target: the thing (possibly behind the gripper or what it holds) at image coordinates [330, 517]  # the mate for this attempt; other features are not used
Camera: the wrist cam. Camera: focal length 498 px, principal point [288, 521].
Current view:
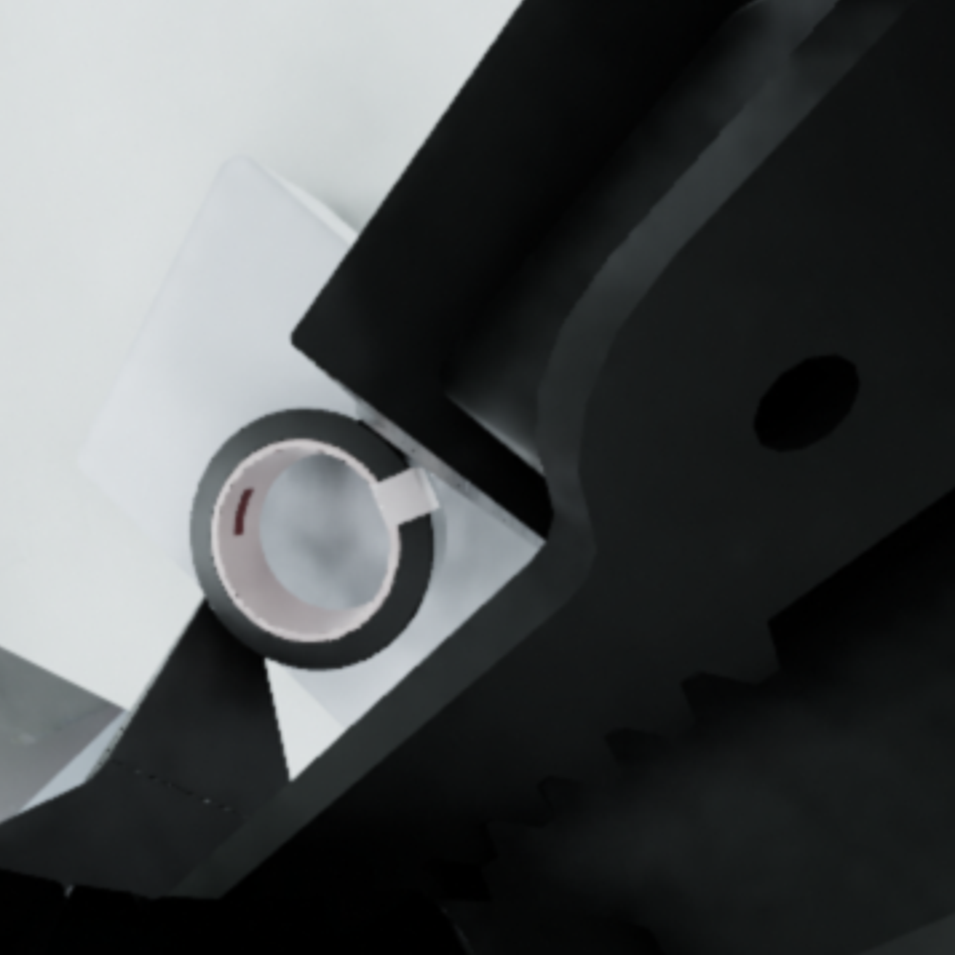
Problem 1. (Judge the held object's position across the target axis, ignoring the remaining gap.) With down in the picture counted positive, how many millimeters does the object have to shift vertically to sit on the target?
2 mm

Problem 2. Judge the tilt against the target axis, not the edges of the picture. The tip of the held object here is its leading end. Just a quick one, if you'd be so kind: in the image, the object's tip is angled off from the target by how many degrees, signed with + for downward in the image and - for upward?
+13.2°

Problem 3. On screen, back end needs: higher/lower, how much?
Lower, 13.2°

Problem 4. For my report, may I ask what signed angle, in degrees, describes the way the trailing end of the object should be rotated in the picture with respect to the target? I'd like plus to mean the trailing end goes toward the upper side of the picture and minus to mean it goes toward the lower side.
-13.2°

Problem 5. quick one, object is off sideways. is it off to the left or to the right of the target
to the right

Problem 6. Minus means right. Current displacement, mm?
-5 mm
